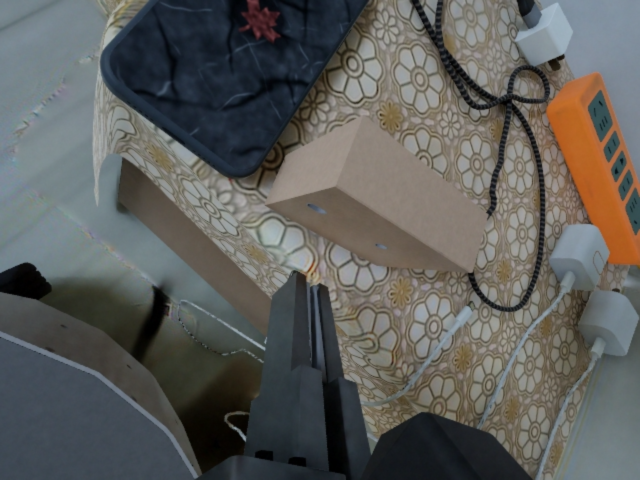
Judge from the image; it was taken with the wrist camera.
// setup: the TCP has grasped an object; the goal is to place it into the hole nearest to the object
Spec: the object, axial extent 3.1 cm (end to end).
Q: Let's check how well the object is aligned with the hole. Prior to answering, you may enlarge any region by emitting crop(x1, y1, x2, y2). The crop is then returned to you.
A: crop(260, 180, 370, 290)
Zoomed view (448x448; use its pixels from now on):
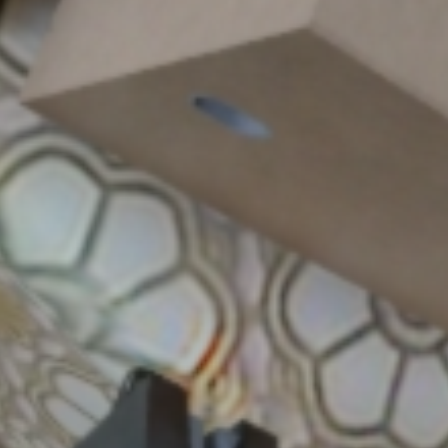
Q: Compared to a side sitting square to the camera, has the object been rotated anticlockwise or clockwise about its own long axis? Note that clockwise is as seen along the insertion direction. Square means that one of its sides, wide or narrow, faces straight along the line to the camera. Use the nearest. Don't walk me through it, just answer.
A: clockwise
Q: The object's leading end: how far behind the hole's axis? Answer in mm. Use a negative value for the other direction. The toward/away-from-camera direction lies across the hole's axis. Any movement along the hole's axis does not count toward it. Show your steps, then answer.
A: Leading end at (160, 375), hole at (230, 116)
Gap along the axis ≈ 28.3 mm
Pushed straight in, it lands at (260, 123)
Its miss has a component of 5.3 px toward the viewer
Scale that way ≈ 2.9 px/mm
Offset = 5.3 / 2.9 = 1.8 mm
Final answer: -1.8
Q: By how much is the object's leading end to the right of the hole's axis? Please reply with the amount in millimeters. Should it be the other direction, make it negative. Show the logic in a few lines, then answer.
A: Leading end at (160, 375), hole at (230, 116)
Gap along the axis ≈ 28.3 mm
Pushed straight in, it lands at (260, 123)
Its miss has a component of 30.5 px to the right
Scale that way ≈ 9.53 px/mm
Offset = 30.5 / 9.53 = 3.2 mm
Final answer: 3.2
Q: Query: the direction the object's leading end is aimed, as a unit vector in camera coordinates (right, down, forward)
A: [0.37, -0.90, 0.23]
